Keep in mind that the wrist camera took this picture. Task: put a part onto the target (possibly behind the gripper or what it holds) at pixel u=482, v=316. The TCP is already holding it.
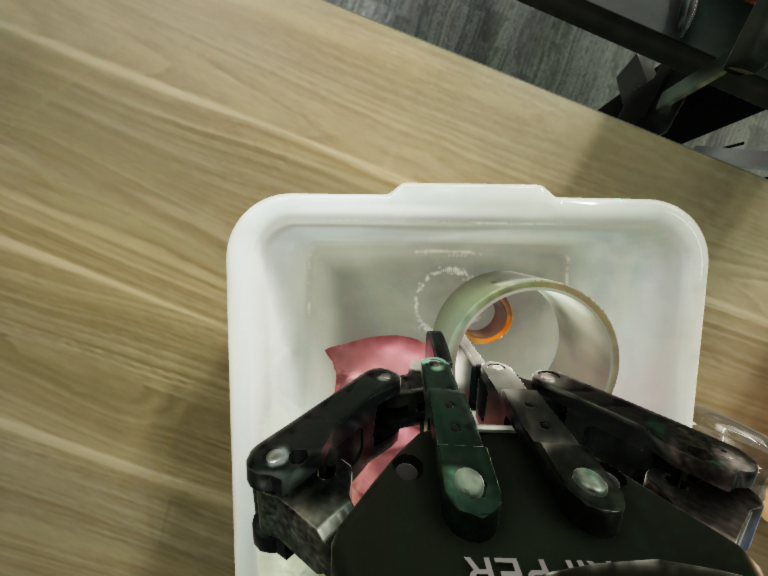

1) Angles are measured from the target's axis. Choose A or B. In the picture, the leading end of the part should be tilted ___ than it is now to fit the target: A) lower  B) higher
A
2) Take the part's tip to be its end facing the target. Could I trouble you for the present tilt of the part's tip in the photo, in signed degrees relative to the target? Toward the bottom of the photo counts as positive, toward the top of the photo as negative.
-3°
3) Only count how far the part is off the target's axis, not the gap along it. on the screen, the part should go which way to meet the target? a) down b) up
b
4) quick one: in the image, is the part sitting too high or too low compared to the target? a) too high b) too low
b
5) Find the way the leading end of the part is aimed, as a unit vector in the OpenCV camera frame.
[0.01, -0.15, 0.99]
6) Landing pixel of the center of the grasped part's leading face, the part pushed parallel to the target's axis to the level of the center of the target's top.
[476, 323]
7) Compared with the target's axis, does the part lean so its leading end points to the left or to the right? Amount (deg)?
0°
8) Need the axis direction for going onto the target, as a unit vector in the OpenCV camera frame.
[0.01, -0.09, 1.00]
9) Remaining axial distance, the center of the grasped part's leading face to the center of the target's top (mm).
48.6 mm
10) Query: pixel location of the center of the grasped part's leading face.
[499, 339]
